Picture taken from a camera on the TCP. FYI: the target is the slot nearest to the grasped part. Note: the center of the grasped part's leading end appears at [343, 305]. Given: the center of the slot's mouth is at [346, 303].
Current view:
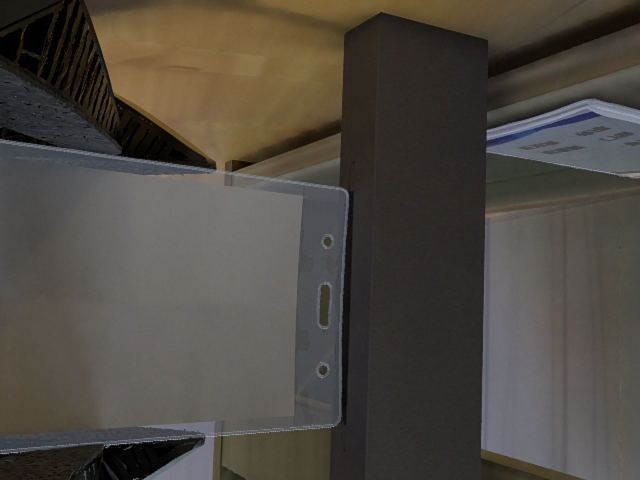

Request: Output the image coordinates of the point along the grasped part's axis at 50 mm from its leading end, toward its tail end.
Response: [198, 301]
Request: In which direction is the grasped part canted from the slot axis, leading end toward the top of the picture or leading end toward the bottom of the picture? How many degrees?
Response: 0 degrees
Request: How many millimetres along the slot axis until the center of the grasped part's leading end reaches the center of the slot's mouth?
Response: 1 mm
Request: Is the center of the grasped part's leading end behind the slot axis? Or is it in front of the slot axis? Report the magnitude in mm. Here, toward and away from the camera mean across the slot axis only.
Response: 0 mm
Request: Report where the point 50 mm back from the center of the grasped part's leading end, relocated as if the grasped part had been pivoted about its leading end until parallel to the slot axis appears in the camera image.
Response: [192, 301]
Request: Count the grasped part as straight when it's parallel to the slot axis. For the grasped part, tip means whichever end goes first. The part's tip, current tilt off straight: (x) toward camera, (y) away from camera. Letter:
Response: y
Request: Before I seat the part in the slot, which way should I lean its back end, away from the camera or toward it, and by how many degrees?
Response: Away from the camera, by 5 degrees.
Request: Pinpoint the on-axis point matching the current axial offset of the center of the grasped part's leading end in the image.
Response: [343, 303]
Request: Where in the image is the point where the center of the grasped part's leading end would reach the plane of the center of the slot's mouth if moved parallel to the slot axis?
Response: [346, 305]
